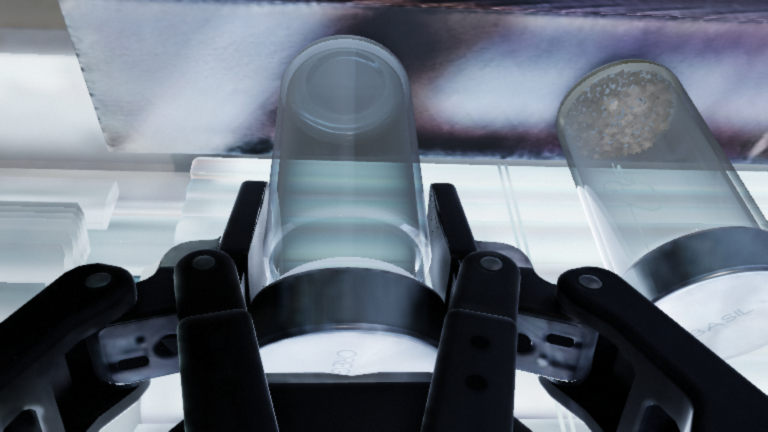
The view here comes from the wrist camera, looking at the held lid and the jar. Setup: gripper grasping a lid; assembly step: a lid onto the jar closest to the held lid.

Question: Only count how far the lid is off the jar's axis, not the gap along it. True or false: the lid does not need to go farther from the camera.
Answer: False
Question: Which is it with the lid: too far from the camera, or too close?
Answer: Too close to the camera, 3.4 mm.
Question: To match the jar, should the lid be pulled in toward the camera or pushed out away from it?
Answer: Pushed out
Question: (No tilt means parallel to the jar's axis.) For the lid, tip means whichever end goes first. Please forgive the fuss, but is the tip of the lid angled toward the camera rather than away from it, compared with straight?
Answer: Yes
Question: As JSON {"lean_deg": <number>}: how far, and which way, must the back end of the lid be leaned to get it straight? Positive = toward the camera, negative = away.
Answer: {"lean_deg": 9}
